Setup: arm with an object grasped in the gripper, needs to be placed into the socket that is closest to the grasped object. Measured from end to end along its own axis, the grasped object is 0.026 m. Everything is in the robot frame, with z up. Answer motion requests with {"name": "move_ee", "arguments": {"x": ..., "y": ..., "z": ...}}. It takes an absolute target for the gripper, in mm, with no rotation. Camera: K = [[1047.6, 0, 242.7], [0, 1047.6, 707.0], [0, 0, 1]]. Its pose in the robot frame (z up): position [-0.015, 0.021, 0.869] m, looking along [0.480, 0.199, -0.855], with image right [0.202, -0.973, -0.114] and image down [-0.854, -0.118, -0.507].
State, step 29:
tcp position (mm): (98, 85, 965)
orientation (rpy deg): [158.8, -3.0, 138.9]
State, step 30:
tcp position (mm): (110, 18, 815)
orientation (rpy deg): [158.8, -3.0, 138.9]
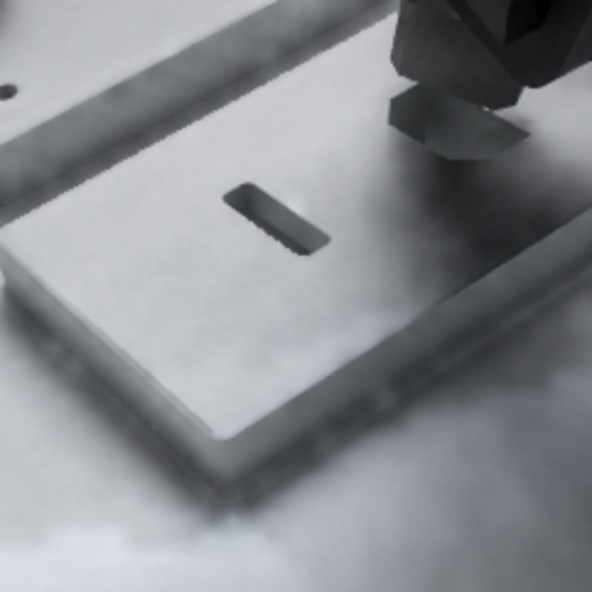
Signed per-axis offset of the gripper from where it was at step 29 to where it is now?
(12, -67, -150)

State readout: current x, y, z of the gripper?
(110, 18, 815)

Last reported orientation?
[158.8, -3.0, 138.9]
